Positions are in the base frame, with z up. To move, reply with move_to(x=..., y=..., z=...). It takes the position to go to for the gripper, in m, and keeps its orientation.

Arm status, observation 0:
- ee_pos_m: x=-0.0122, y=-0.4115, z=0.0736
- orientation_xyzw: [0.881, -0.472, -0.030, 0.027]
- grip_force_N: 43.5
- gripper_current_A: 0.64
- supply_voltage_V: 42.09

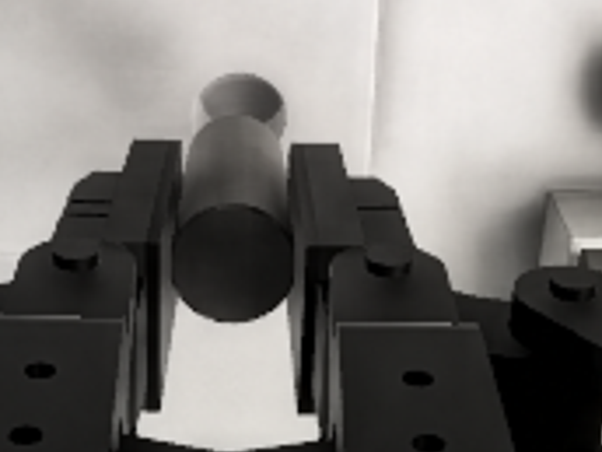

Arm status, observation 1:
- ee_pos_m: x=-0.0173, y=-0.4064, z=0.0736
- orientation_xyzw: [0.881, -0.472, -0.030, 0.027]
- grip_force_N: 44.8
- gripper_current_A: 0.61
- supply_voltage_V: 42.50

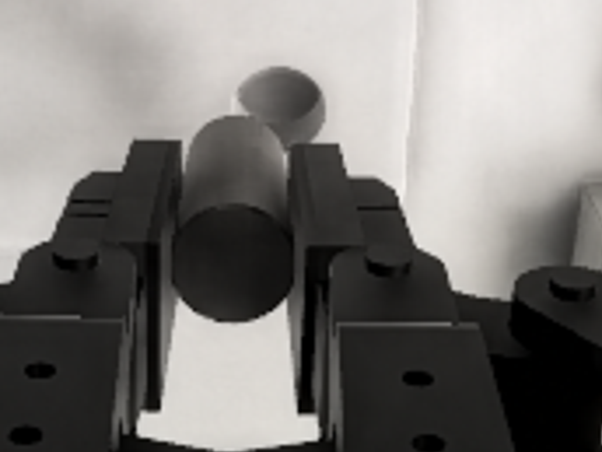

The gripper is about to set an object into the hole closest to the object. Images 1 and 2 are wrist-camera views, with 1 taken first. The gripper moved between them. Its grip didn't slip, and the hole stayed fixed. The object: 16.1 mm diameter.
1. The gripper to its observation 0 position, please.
move_to(x=-0.0122, y=-0.4115, z=0.0736)
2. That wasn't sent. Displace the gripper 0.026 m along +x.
move_to(x=0.0087, y=-0.4064, z=0.0736)
